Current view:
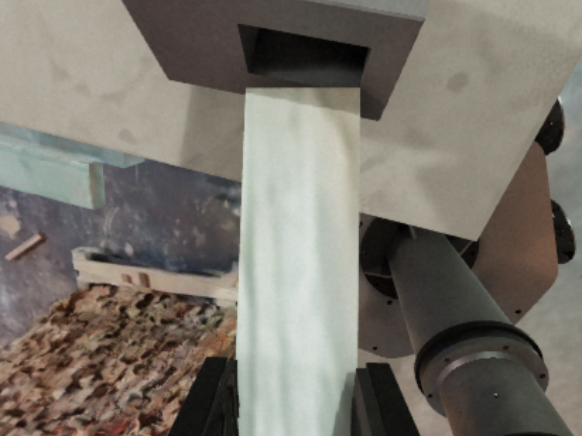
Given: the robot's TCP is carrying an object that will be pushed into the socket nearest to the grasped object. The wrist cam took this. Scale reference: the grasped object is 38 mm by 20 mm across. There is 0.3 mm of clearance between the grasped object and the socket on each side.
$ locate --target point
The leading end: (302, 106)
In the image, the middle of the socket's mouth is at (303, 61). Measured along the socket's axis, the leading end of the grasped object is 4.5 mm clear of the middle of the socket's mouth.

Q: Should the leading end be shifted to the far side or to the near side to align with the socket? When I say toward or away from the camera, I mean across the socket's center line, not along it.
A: near side

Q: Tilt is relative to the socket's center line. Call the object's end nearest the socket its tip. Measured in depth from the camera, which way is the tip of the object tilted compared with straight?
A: Away from the camera

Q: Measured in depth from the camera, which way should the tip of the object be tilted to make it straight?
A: Toward the camera

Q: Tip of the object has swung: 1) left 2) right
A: 1
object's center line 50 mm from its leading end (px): (298, 242)
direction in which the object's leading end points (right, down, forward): [0.03, -1.00, 0.07]
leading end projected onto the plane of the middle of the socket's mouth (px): (304, 94)
